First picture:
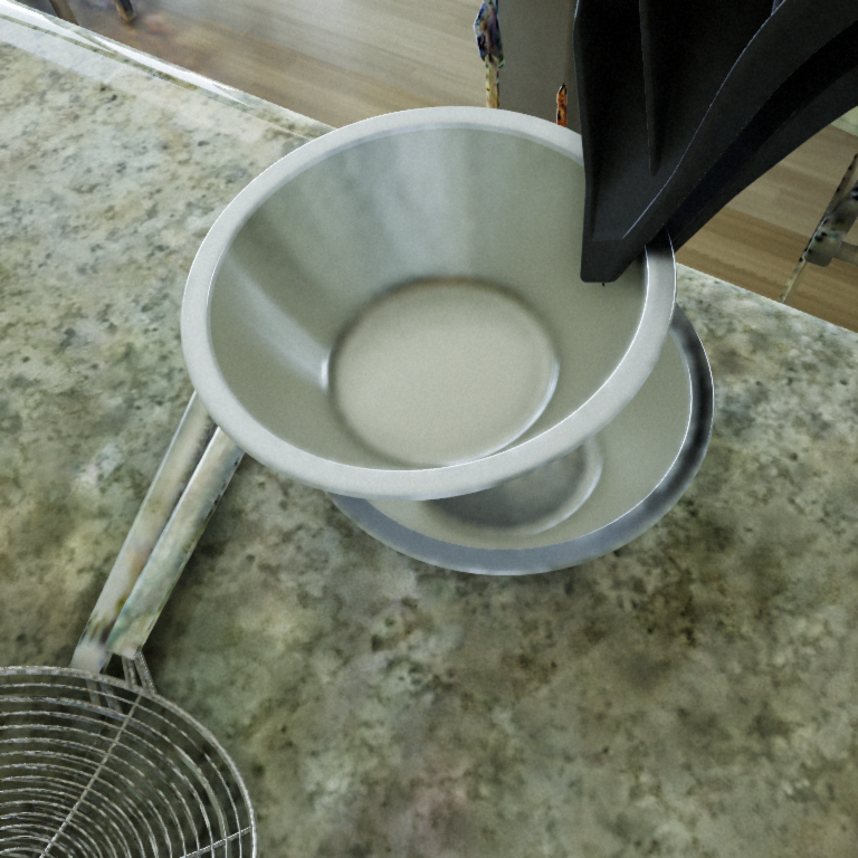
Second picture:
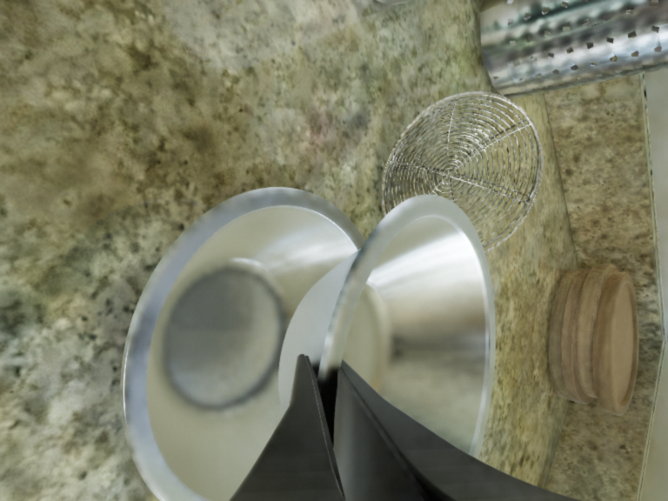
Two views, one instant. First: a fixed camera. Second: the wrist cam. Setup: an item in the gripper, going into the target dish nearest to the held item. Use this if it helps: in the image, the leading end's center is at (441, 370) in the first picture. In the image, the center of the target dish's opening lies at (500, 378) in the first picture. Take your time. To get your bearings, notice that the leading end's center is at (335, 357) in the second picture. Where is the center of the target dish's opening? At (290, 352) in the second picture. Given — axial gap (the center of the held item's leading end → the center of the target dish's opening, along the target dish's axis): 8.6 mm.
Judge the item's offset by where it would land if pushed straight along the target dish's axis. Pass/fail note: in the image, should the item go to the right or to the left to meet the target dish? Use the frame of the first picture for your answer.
To the right
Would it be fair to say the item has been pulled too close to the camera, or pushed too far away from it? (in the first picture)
pulled
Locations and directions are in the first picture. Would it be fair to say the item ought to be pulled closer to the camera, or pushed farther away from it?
pushed
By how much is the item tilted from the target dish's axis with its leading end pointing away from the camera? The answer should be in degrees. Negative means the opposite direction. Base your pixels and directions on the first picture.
1.5
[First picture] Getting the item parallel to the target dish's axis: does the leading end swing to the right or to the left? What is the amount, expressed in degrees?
Left, 4.5°
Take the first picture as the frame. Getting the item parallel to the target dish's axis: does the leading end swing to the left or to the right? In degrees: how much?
Left, 4.5°
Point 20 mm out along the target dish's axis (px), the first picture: (501, 341)
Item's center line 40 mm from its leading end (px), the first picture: (424, 292)
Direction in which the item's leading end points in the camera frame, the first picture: [0.13, 0.51, 0.85]
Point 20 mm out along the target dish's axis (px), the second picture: (323, 361)
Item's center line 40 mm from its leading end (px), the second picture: (415, 374)
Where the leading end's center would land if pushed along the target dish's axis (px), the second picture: (321, 353)
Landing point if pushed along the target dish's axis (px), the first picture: (442, 386)
